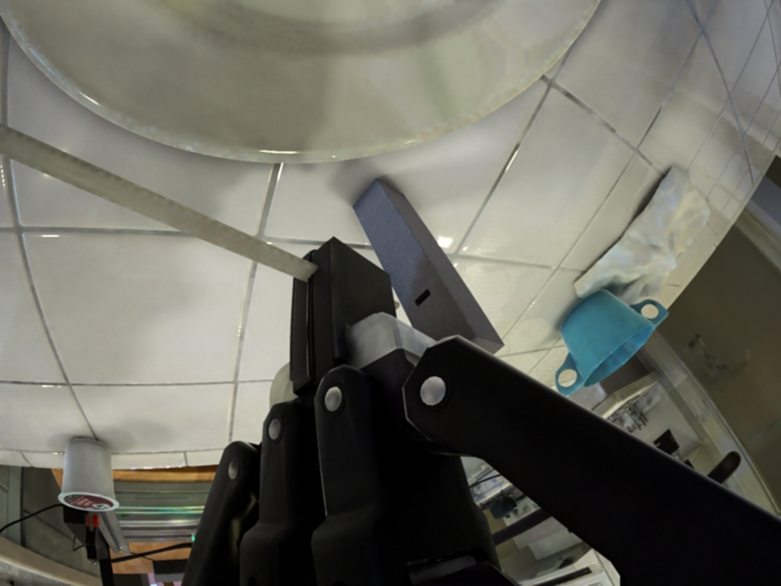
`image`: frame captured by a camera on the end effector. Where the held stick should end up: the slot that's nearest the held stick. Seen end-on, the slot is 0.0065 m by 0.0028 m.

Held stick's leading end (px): (394, 308)
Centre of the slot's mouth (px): (422, 297)
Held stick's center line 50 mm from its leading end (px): (249, 248)
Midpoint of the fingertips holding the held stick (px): (341, 267)
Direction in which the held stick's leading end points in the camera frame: [0.61, 0.28, 0.75]
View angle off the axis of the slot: 42 deg
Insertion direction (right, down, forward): [0.69, 0.24, 0.68]
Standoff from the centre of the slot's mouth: 12.5 mm
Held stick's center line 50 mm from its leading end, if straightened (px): (237, 258)
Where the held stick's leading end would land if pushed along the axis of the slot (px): (421, 317)
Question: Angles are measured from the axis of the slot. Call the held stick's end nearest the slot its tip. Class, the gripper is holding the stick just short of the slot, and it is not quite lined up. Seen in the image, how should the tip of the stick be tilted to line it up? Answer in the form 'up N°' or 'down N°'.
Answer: up 3°
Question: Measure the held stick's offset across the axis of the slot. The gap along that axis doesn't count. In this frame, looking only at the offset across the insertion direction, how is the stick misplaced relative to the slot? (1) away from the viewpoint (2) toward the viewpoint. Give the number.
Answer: 2
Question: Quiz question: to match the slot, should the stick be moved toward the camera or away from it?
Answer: Away from it
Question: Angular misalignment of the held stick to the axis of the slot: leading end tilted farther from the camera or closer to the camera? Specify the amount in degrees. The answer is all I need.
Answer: Farther, 5 deg
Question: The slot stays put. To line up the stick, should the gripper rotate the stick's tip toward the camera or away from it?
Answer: Rotate the tip 5° toward the camera.
